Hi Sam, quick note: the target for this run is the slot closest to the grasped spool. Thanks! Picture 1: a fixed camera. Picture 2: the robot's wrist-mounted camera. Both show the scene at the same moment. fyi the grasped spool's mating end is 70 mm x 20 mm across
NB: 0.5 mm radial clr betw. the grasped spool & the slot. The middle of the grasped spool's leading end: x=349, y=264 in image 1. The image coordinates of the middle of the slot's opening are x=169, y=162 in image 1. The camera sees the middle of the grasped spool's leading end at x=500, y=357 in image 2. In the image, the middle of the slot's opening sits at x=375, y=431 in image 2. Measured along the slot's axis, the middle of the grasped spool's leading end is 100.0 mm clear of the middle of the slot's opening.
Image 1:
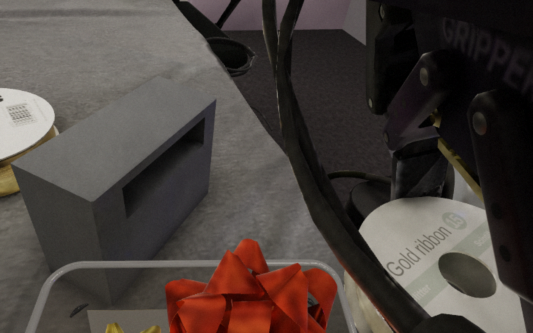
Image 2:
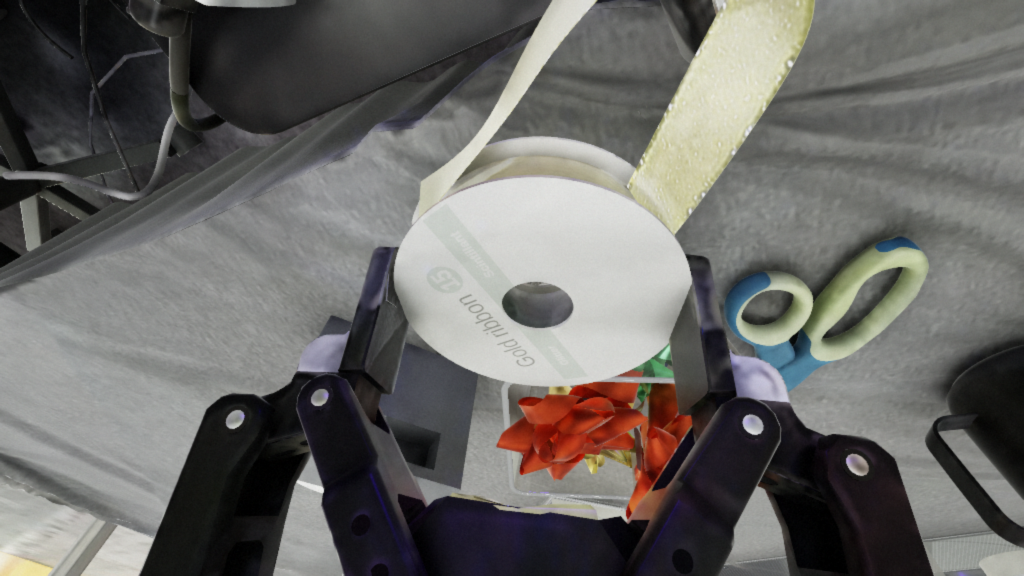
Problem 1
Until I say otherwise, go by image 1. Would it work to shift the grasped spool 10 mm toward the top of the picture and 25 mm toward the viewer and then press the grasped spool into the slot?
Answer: No. That move goes the wrong way. Tilt the grasped spool's tail end 11.3 degrees toward the bottom of the picture and 3.5 degrees toward the viewer, pivoting on its leading end. Move the grasped spool 10 mm toward the top of the picture and 25 mm away from the viewer. Then push it straight in.
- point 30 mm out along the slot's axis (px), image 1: x=220, y=184
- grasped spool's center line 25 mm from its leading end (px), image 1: x=413, y=278
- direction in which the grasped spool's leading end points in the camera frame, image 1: [-0.97, -0.19, 0.11]
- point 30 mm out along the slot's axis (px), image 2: x=392, y=402
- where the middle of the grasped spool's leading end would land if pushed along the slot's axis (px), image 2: x=413, y=466
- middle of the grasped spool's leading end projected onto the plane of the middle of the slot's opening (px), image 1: x=138, y=171

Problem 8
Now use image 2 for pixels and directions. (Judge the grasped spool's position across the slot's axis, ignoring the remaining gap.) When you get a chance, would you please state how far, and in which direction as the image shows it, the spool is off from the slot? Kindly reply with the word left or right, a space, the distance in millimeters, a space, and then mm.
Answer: right 23 mm

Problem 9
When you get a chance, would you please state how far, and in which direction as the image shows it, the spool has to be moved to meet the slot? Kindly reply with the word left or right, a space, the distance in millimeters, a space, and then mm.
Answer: left 23 mm
